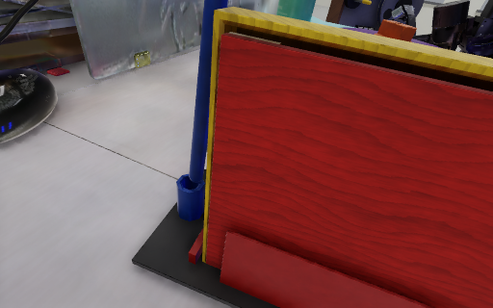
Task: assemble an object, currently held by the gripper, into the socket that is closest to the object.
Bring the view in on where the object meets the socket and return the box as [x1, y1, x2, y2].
[150, 120, 250, 220]
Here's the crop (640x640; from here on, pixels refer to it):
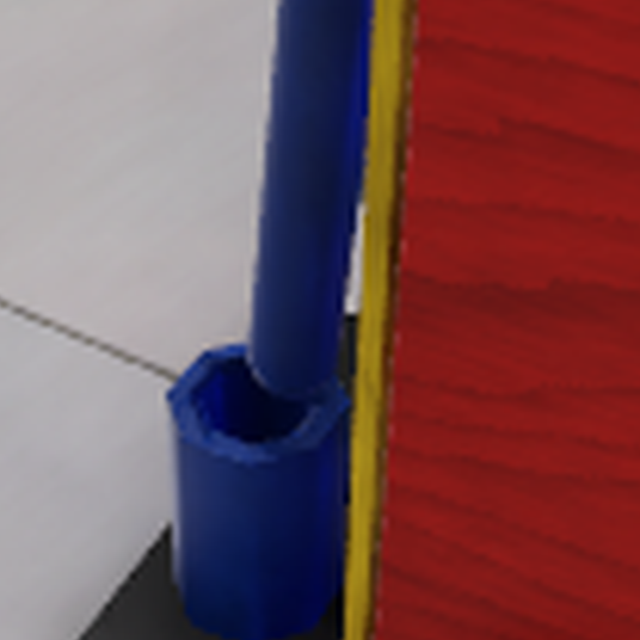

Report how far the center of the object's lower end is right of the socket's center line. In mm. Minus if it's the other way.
3.3

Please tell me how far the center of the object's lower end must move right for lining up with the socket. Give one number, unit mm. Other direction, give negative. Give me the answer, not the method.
-3.3

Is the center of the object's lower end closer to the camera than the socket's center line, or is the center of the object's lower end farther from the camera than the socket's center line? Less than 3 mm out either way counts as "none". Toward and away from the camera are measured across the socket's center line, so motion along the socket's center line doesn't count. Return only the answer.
none

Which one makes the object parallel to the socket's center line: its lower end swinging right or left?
Right

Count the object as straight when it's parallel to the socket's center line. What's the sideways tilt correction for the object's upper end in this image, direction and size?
Left, 3.9°

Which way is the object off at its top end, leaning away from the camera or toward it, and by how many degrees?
Toward the camera, 3.7°

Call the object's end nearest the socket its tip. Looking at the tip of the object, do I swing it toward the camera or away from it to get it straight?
Toward

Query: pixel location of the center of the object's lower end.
[291, 374]

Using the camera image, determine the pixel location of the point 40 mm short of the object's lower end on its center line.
[327, 67]

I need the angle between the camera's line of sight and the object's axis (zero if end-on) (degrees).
43.0 degrees

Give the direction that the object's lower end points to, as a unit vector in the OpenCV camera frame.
[-0.21, 0.75, 0.63]

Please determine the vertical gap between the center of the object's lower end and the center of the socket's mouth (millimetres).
3.9 mm

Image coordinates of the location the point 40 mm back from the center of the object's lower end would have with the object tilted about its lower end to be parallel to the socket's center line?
[295, 49]

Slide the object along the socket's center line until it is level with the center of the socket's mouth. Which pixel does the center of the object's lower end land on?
[290, 401]
